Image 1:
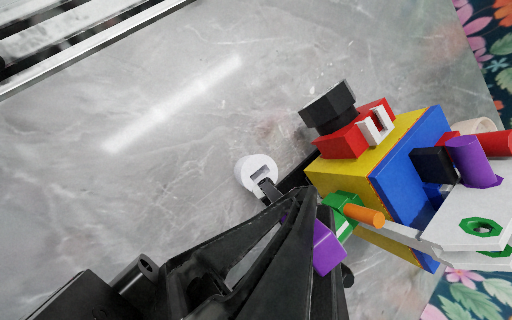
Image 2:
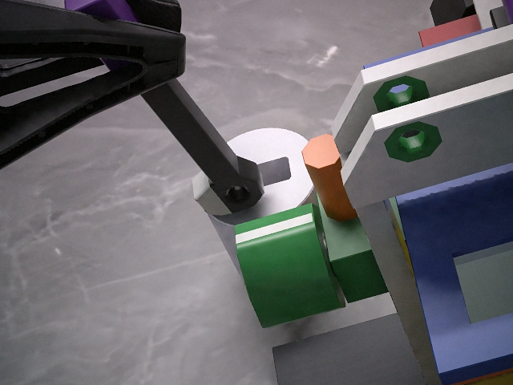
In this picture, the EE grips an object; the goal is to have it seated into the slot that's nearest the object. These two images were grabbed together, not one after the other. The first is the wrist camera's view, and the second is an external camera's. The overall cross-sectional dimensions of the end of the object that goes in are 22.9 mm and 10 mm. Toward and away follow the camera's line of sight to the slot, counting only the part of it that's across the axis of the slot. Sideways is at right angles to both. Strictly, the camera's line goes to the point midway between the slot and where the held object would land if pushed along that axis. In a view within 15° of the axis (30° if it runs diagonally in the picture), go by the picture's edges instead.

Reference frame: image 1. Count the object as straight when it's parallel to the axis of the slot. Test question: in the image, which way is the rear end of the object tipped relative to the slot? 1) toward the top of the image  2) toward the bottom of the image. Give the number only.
2
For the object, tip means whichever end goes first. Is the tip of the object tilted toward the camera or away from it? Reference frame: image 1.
away
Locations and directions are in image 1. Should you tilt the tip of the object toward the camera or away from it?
toward
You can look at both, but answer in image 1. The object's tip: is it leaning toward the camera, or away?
away
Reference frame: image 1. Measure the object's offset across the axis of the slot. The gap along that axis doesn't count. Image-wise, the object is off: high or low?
Low
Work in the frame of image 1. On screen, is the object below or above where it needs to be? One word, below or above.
below
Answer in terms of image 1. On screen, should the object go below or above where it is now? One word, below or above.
above
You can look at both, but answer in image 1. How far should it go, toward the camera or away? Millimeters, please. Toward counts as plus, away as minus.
+5 mm
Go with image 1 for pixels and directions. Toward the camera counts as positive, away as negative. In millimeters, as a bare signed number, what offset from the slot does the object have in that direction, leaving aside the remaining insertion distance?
-5
